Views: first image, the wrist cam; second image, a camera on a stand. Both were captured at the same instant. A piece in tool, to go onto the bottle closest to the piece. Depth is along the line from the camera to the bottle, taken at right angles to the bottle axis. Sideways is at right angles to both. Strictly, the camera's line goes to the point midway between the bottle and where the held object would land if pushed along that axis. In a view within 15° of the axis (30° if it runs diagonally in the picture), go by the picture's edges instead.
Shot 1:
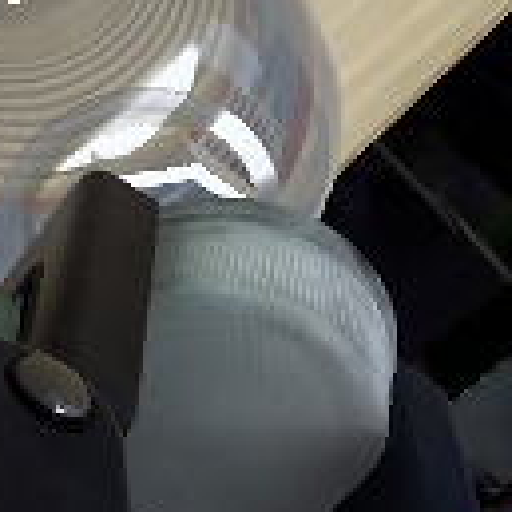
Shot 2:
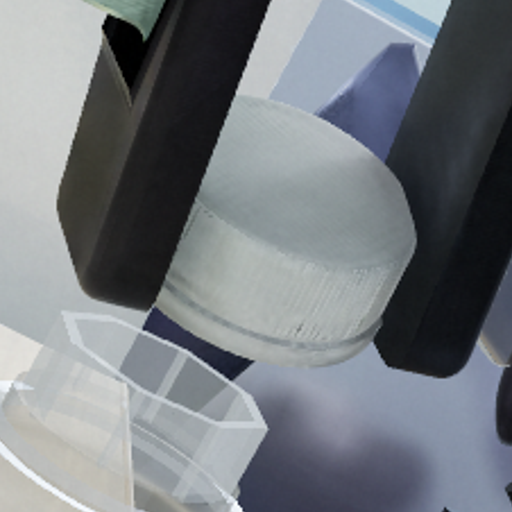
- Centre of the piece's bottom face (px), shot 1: (234, 331)
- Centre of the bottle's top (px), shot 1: (162, 276)
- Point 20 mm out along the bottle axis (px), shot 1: (207, 380)
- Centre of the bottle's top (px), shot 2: (164, 369)
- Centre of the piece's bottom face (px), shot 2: (246, 270)
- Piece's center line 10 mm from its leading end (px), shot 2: (285, 194)
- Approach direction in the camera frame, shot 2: [-0.49, 0.85, 0.16]
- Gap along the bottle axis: 1.22 cm
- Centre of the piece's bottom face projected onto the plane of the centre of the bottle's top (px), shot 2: (189, 373)
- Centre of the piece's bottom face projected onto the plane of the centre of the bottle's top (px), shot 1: (204, 272)

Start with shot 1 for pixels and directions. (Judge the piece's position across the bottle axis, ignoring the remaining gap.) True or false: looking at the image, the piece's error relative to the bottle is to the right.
True

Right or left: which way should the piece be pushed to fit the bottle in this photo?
It should be pushed to the left.

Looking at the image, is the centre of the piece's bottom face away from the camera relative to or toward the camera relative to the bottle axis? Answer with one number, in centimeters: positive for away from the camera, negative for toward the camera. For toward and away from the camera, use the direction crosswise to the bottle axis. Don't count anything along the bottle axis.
0.17

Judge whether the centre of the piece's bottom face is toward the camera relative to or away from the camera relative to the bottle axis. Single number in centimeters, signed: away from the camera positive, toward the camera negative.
0.17

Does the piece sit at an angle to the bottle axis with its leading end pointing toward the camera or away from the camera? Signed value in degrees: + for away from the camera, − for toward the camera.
-2

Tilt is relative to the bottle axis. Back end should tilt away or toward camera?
toward

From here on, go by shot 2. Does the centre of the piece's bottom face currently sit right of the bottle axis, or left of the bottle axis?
Right

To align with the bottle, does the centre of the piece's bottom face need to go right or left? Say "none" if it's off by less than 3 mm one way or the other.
none
